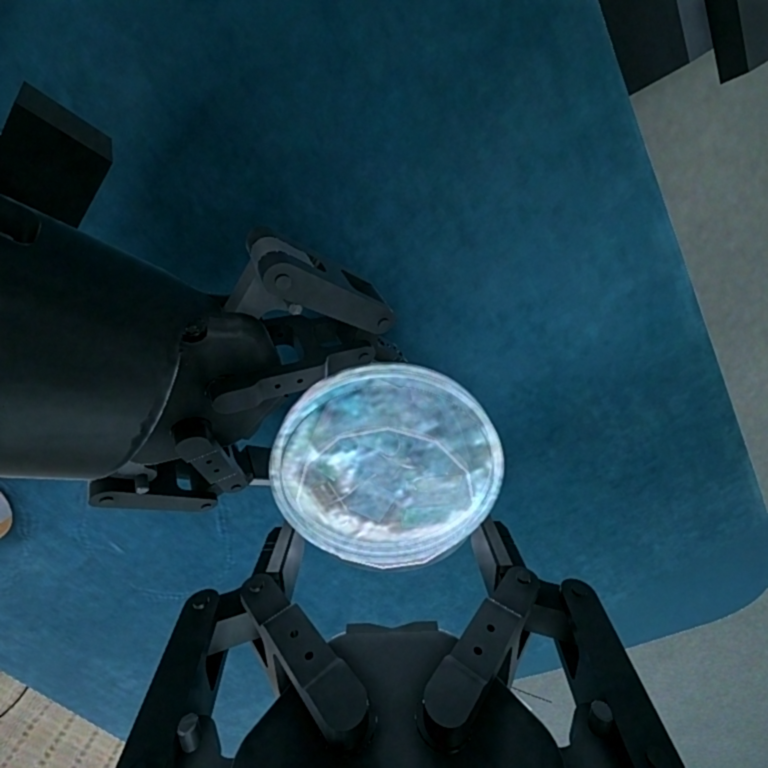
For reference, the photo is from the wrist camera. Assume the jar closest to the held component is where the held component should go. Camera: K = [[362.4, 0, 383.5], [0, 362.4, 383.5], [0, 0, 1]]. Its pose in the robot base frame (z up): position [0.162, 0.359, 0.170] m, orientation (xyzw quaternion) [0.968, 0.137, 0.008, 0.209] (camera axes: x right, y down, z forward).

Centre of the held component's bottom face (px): (386, 464)
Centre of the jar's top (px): (385, 504)
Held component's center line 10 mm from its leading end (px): (387, 478)
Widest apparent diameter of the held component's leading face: 220 px
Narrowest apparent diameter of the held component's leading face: 180 px
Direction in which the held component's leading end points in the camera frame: [-0.02, -0.42, 0.91]
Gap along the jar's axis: 8.6 mm
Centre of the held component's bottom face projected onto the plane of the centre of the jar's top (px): (387, 453)
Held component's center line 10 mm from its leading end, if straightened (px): (385, 478)
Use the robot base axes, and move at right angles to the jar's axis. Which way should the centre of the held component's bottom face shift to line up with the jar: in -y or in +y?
-y
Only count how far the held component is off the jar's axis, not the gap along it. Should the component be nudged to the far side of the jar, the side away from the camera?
Yes
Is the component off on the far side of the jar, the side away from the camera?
No
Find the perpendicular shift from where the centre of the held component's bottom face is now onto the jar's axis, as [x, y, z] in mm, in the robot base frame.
[8.0, -31.1, 0.0]
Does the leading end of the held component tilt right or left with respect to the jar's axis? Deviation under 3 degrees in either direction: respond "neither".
Left
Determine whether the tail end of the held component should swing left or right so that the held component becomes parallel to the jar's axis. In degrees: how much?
Left, 4 degrees
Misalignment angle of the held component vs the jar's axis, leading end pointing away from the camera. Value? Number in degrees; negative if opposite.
-1
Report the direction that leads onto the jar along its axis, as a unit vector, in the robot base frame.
[0.00, 0.00, -1.00]
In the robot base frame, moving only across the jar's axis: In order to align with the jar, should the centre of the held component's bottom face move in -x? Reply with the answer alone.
No
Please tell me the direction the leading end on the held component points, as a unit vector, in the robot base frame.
[-0.06, -0.01, -1.00]
